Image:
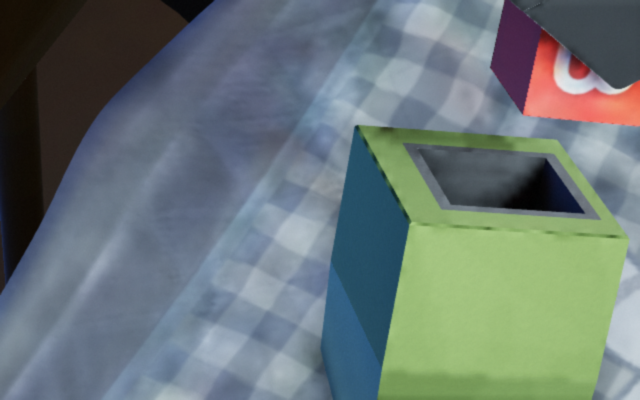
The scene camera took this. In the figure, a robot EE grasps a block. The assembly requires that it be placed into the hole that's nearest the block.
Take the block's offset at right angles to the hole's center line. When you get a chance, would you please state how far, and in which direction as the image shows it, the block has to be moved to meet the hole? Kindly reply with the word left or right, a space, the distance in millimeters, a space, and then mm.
left 11 mm
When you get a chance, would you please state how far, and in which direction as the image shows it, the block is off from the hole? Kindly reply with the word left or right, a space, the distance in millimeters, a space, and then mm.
right 11 mm
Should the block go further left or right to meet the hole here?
left
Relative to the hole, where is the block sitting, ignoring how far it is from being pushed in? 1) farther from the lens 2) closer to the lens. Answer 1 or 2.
1
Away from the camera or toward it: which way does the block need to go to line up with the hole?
toward
